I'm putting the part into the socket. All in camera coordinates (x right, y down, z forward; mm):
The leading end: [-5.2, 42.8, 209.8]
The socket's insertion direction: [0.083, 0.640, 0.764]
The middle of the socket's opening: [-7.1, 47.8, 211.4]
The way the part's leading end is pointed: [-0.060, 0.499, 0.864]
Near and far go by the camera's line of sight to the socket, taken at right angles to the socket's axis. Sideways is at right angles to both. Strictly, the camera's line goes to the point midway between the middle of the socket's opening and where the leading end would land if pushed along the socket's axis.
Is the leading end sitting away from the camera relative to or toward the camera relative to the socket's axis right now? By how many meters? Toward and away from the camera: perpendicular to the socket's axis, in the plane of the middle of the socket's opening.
away, 0.002 m
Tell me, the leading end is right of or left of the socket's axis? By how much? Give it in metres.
right, 0.003 m
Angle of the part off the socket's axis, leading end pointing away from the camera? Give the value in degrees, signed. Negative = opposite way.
12
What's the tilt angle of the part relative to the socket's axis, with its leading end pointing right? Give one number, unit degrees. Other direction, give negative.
-6
